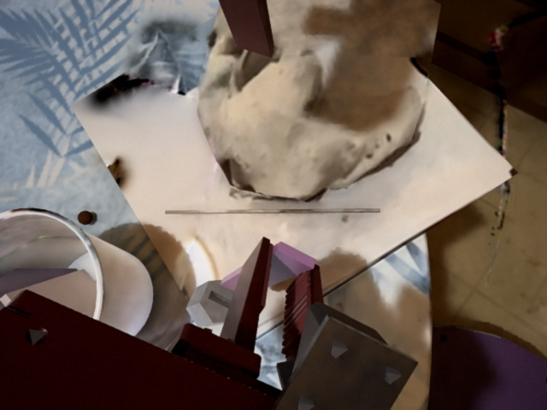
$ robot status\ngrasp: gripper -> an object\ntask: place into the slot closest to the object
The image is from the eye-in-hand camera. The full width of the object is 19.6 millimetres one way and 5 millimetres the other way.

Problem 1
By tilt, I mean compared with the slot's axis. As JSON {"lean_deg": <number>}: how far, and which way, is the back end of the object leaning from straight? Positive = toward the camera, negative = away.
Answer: {"lean_deg": 5}
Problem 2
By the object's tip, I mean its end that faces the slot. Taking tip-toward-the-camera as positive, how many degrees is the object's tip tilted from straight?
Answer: -5 degrees
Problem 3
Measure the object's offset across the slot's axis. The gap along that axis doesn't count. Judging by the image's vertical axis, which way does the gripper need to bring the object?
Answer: Down
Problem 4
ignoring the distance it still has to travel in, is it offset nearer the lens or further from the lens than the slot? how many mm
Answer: further from the lens, 3.6 mm
